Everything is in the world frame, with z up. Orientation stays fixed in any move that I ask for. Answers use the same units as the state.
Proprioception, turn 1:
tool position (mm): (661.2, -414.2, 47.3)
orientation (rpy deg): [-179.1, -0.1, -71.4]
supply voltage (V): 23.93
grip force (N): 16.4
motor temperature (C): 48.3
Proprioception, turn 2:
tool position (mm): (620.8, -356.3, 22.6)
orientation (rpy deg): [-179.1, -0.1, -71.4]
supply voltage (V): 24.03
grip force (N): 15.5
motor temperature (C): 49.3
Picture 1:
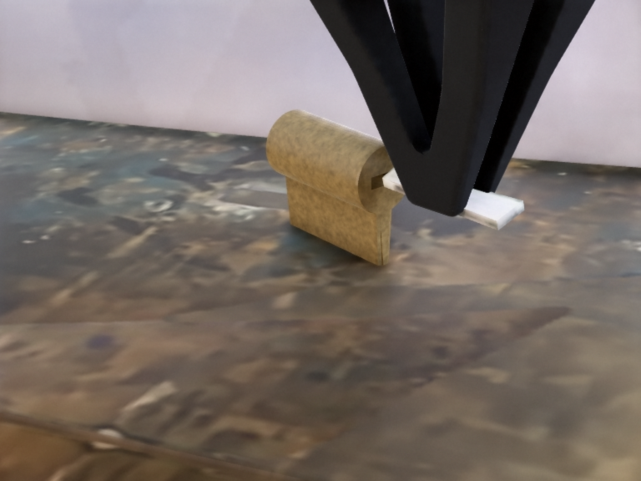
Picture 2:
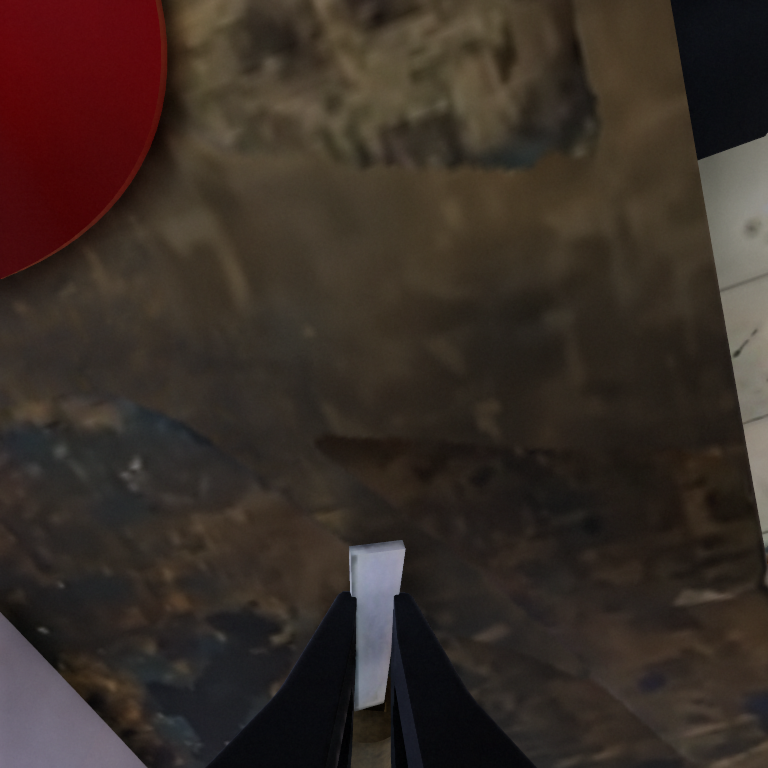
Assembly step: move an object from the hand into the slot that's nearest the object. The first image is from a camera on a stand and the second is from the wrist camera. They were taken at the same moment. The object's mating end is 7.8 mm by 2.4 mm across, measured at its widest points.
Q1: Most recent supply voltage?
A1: 24.03 V
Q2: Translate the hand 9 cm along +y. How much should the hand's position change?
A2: (0.0, 90.0, 0.0)
